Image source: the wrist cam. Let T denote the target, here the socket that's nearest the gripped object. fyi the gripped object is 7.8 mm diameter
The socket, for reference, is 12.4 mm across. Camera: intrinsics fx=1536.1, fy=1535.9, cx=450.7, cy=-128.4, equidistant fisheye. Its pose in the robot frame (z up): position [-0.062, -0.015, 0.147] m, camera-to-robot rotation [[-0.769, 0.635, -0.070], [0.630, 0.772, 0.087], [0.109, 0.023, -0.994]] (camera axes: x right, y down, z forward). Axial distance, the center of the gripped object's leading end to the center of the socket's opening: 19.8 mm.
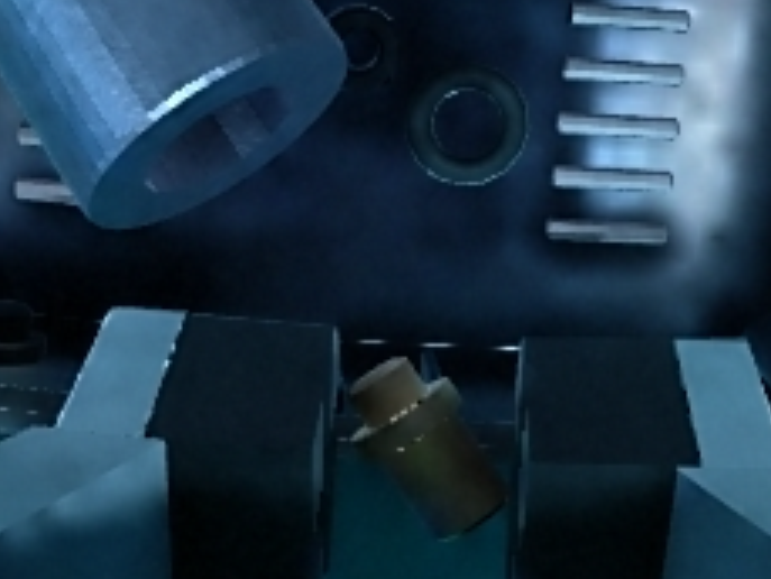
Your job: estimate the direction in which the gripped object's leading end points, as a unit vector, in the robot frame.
[-0.10, -0.97, -0.23]
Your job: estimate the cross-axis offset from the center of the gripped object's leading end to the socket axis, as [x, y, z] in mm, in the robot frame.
[-0.1, 0.8, -1.5]
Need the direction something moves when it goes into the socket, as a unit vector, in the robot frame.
[-0.05, -0.89, -0.45]
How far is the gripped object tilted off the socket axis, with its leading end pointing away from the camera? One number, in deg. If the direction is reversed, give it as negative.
-14
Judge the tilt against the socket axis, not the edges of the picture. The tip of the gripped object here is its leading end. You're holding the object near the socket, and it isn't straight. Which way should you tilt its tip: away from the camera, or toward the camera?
away
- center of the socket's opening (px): (221, 140)
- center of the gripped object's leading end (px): (373, 372)
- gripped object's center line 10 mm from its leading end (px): (457, 494)
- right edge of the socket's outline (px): (294, 91)
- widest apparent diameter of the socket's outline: 174 px
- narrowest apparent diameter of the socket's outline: 56 px
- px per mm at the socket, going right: 14.2
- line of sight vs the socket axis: 71°
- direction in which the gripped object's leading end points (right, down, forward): [-0.55, -0.82, 0.15]
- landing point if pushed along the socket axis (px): (212, 136)
